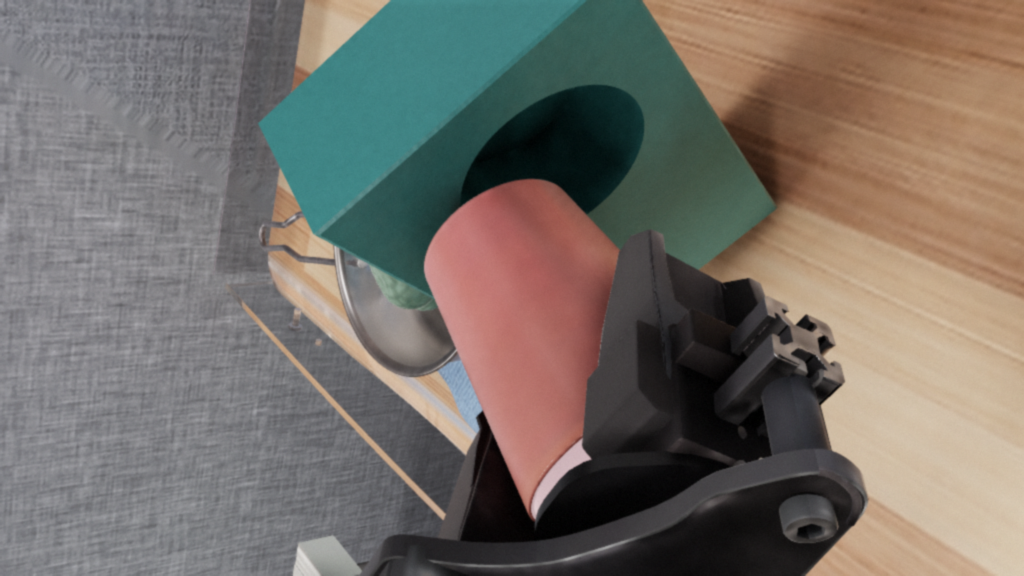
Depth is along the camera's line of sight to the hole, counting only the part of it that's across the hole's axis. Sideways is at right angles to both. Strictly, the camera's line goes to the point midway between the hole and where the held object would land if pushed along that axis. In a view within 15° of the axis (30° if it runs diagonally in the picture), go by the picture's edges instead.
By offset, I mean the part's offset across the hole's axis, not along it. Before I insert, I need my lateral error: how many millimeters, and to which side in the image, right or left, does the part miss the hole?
17.5 mm, left

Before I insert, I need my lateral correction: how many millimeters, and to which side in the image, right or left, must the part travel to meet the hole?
17.5 mm, right

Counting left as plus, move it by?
-17.5 mm
